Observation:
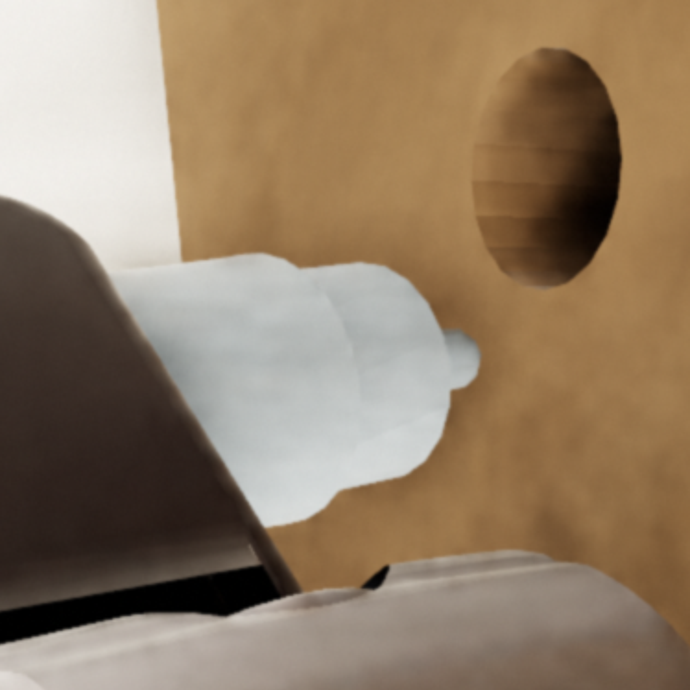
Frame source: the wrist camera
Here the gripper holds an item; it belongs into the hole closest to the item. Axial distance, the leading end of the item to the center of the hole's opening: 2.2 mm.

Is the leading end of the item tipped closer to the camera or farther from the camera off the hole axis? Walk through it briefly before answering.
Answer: If it were straight, the item would be seen about 54° from end-on
It's seen about 43° from end-on
Its rear end leans 54 - 43 = 11° closer to the camera, so its leading end points farther from the camera
So: farther

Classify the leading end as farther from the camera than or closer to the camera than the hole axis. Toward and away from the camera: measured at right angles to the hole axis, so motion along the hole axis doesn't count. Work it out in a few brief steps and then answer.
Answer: Leading end at (470, 355), hole at (542, 169)
Gap along the axis ≈ 2.2 mm
Pushed straight in, it lands at (508, 355)
Its miss has a component of 28.8 px farther from the camera
Scale that way ≈ 13.23 px/mm
Offset = 28.8 / 13.23 = 2.2 mm
So: farther

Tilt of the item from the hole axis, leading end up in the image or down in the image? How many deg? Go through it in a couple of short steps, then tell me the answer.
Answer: Leading end at (470, 355)
10 mm back along its center line: (315, 380)
If it were straight, that would be at (286, 357)
The difference has a component of 20.7 px down in the image
At about 23.09 px/mm, that's 20.7 / 23.09 = 0.9 mm
Its rear end leans asin(0.9 / 10) = 5° that way, so its leading end points up in the image
So: up, 5°

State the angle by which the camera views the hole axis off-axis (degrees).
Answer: 52°

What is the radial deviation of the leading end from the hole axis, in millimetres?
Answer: 8.9 mm
